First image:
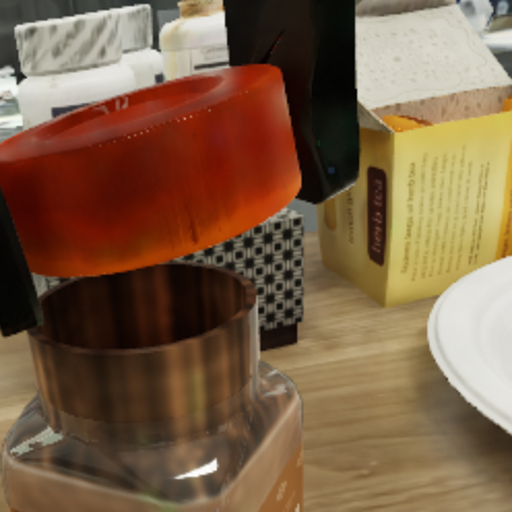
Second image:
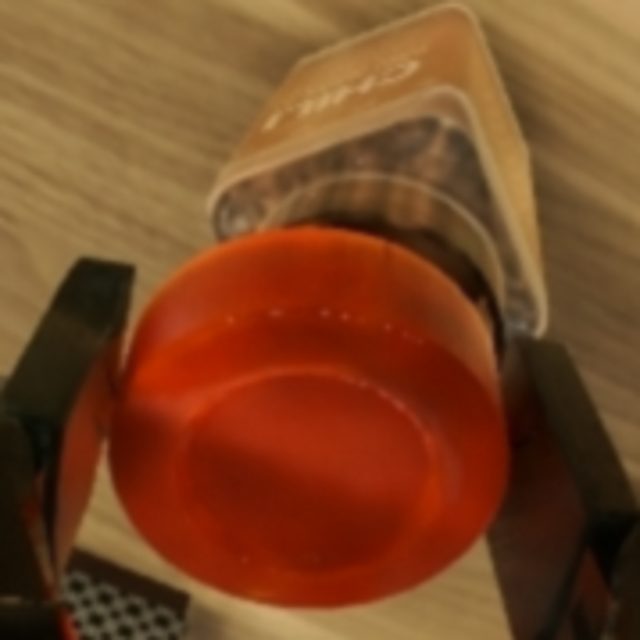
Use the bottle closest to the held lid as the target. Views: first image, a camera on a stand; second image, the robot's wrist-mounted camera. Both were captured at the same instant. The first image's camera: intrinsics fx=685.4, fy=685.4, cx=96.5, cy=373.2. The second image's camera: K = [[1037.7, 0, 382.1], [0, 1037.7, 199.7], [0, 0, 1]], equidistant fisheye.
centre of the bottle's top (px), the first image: (137, 301)
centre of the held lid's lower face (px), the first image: (153, 216)
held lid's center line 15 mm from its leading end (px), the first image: (128, 116)
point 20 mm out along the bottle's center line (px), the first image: (122, 174)
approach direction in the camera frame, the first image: [0.14, 0.87, 0.46]
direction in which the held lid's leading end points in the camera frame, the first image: [0.28, 0.85, 0.45]
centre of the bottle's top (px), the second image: (361, 343)
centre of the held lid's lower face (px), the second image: (310, 390)
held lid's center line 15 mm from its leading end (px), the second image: (307, 473)
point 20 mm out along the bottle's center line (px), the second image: (342, 428)
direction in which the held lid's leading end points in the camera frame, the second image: [-0.03, -0.44, 0.90]
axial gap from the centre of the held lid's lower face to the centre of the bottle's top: 12.6 mm
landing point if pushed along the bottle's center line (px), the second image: (325, 340)
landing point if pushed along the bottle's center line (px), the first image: (161, 292)

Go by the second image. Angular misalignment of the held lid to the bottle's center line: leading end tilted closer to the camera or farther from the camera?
closer

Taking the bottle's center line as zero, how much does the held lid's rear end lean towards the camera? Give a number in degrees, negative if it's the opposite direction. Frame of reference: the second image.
-3

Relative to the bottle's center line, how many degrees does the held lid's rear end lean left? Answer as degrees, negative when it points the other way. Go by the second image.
-8

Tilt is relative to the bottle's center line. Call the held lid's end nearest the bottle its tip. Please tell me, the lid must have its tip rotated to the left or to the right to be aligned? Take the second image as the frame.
To the right.
